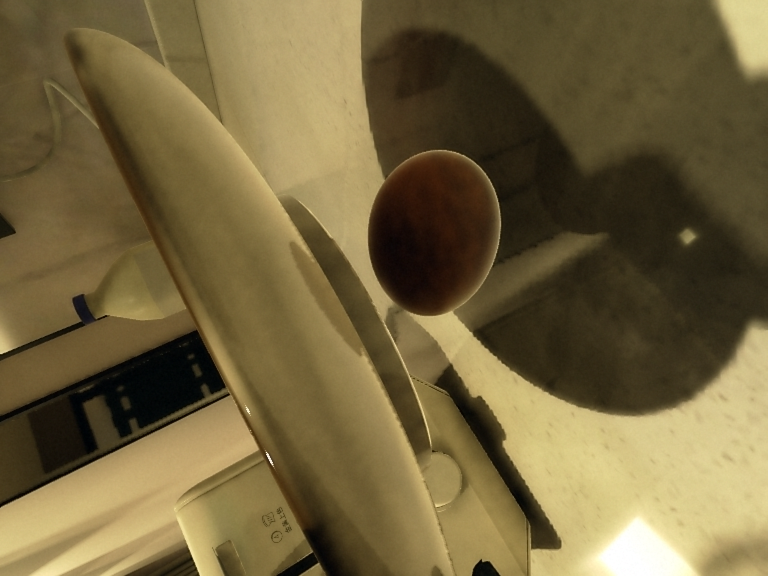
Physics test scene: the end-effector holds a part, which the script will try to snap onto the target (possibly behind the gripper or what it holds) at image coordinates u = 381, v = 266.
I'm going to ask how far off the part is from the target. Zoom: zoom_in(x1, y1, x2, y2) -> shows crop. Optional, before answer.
zoom_in(200, 120, 590, 510)
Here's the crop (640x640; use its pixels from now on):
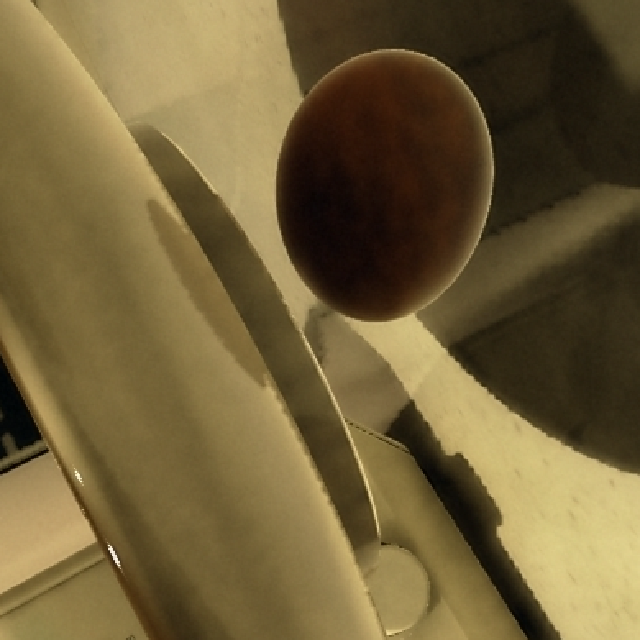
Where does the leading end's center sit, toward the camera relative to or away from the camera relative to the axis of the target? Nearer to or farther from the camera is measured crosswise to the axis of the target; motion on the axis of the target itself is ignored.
Toward
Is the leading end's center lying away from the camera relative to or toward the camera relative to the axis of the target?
Toward
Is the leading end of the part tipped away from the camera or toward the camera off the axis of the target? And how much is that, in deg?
Toward, 1 deg
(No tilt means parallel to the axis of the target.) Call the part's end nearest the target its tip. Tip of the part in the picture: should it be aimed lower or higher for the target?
lower
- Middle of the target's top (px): (297, 240)
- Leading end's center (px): (243, 351)
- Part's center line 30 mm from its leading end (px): (88, 433)
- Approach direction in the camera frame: [0.86, -0.40, 0.30]
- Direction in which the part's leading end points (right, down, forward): [0.85, -0.43, 0.29]
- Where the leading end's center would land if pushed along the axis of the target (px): (340, 304)
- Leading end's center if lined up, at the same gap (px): (203, 282)
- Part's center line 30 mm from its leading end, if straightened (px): (86, 428)
